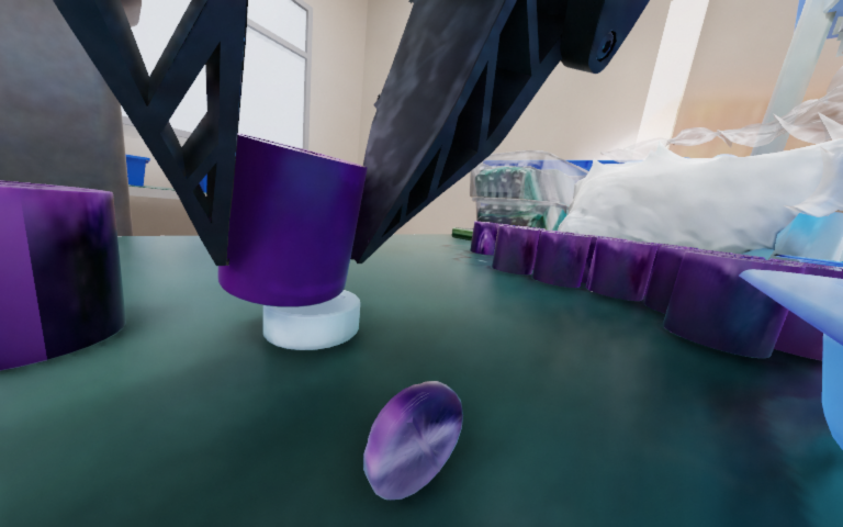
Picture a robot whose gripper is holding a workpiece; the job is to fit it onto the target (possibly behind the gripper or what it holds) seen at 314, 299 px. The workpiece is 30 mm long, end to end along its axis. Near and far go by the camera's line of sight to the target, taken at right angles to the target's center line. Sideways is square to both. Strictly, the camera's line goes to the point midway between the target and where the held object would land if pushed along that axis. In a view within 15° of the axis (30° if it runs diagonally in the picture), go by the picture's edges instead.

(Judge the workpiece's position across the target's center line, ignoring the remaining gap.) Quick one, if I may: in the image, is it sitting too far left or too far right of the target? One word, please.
left

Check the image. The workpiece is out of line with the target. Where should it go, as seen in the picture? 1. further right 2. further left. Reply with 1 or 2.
1

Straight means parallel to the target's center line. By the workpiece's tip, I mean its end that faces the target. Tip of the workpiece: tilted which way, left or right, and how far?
5° to the left

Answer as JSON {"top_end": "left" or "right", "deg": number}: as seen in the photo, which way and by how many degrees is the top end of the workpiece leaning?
{"top_end": "right", "deg": 5}

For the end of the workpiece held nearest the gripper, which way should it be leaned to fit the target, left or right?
left

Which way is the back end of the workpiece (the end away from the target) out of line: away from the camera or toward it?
Toward it
